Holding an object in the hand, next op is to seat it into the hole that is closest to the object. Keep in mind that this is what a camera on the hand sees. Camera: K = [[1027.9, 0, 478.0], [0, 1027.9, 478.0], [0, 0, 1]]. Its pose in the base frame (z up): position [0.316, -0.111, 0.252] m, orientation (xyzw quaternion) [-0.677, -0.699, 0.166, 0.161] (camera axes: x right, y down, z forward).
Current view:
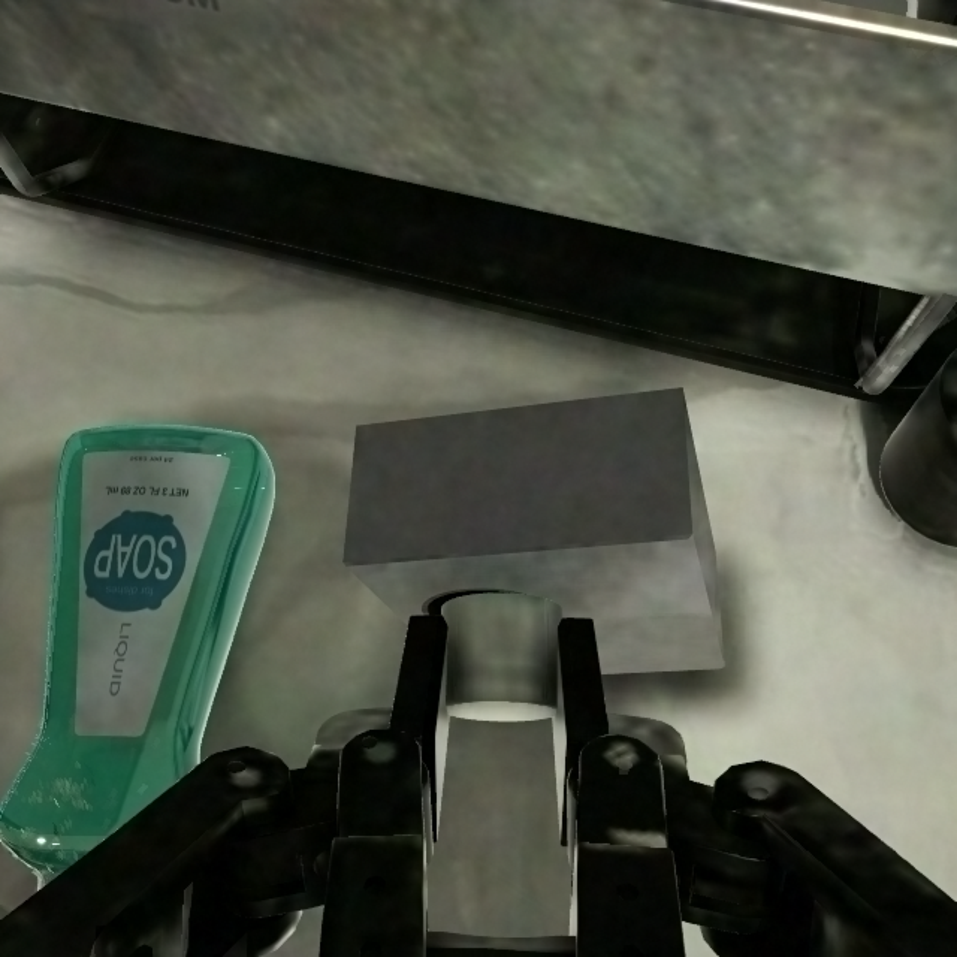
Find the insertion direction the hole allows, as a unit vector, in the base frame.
[-1.00, 0.00, 0.00]
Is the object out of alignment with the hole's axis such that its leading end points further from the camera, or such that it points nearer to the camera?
Nearer
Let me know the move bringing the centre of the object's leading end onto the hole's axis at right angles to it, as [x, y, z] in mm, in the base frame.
[0.0, -3.0, -16.4]
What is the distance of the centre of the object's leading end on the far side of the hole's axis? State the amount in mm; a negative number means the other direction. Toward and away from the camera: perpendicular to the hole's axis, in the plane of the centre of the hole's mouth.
-16.4
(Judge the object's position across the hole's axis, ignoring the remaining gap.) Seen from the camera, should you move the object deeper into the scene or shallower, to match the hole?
Deeper
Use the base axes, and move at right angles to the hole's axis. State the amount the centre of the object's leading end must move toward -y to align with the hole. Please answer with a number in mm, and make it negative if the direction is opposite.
+3.0
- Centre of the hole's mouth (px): (486, 611)
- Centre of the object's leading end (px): (501, 609)
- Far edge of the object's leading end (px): (501, 624)
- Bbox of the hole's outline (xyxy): [427, 590, 545, 630]
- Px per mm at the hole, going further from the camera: 1.6
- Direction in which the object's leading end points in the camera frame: [0.02, -0.92, 0.38]
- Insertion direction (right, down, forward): [0.03, -0.89, 0.45]
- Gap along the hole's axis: 5.2 mm
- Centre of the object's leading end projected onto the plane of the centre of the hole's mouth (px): (502, 583)
